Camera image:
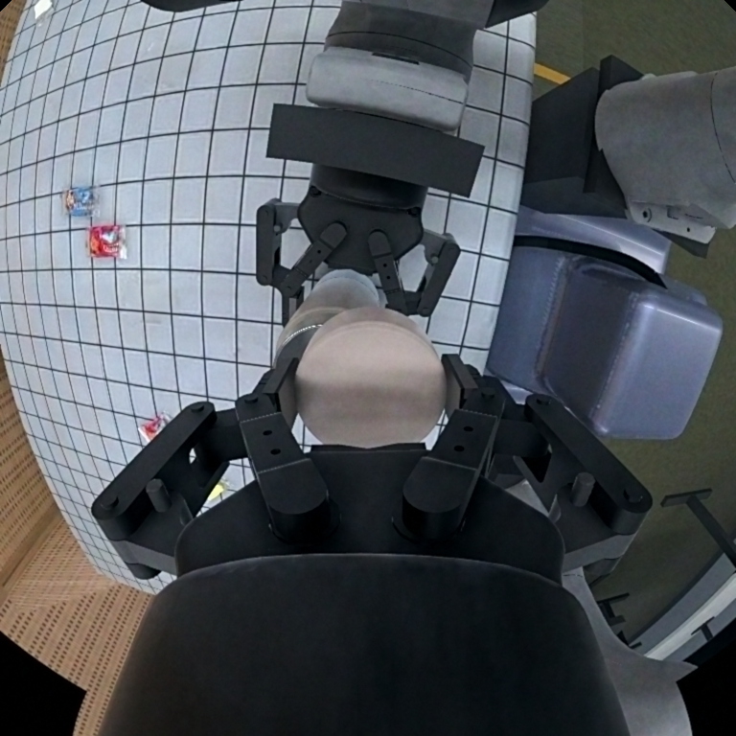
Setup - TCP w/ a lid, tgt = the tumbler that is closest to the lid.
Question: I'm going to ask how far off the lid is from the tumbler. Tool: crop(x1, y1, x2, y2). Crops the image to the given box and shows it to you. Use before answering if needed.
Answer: crop(210, 230, 530, 550)
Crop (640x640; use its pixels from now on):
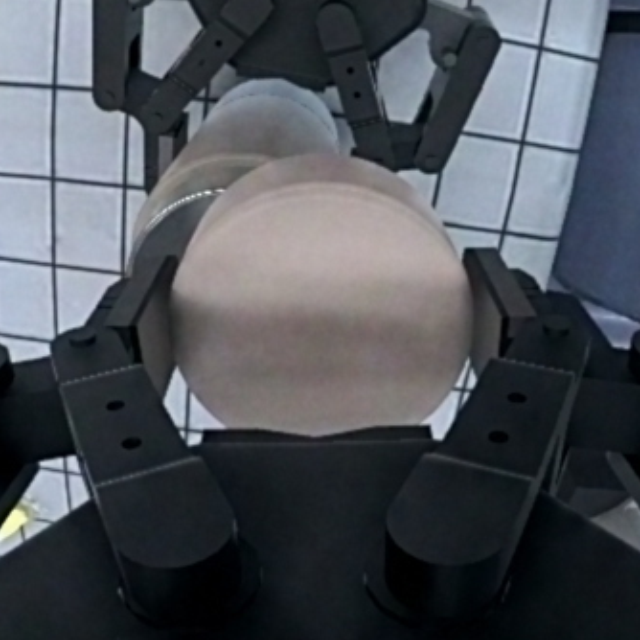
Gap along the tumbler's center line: 0.0095 m
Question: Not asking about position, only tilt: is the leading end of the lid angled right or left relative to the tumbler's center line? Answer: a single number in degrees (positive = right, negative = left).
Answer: 0.4
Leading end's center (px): (321, 285)
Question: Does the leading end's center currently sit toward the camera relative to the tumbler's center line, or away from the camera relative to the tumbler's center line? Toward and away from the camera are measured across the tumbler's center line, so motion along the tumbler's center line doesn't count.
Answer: Toward
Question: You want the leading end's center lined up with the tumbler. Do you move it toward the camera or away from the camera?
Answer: Away
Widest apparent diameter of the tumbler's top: 222 px
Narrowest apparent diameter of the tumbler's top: 200 px
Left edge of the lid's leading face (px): (186, 268)
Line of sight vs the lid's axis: 24.1 degrees
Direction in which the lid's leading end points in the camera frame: [0.00, -0.40, 0.92]
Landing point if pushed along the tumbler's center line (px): (320, 269)
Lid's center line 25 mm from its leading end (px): (321, 335)
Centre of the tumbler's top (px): (233, 295)
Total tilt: 0.6 degrees
